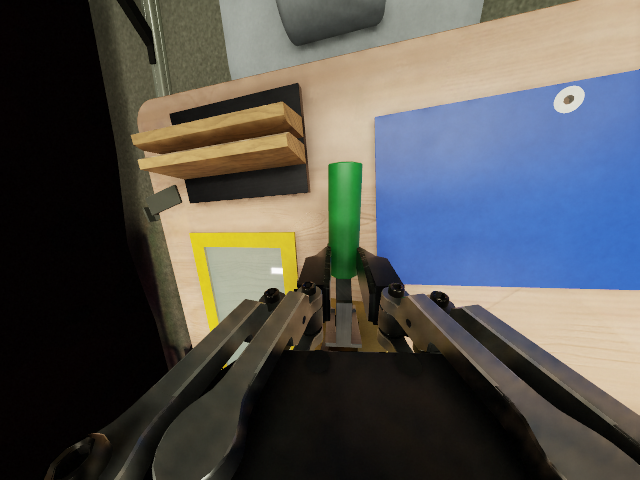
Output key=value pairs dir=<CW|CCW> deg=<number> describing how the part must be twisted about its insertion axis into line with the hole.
dir=CW deg=9
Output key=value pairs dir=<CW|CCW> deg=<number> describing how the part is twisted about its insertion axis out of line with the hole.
dir=CCW deg=9
